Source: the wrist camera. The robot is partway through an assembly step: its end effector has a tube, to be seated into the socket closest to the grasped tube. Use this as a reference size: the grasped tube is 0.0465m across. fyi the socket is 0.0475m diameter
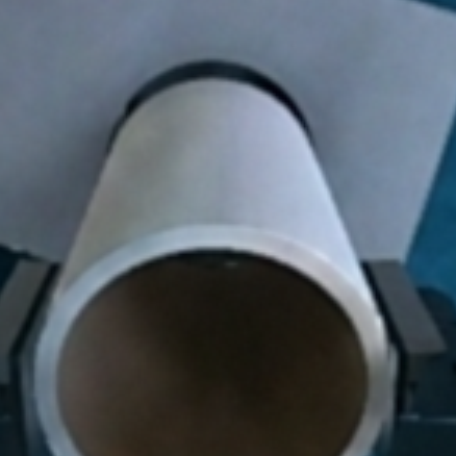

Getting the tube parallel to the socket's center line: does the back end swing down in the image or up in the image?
Up
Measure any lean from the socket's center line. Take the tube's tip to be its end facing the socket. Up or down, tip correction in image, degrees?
Down 4.4°
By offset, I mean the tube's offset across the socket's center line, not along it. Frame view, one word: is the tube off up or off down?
down
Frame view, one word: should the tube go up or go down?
up
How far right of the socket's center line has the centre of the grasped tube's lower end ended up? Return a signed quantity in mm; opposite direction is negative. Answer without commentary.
0
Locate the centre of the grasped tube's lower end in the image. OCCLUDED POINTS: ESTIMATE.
(211, 182)
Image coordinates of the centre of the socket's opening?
(210, 164)
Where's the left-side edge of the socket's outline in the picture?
(104, 164)
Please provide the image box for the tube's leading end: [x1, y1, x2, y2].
[107, 79, 315, 279]
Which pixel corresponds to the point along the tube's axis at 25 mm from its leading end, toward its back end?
(211, 218)
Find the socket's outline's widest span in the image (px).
209
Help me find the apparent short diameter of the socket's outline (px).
204
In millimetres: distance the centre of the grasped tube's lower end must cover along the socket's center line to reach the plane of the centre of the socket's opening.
Unclear from nearly end-on: about 0 to 15 mm. A side view would help.
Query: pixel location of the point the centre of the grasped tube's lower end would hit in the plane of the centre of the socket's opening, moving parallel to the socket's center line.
(211, 178)
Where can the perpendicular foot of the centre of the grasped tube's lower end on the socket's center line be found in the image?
(210, 168)
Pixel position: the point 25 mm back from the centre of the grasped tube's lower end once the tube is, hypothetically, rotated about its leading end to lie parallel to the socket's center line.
(211, 208)
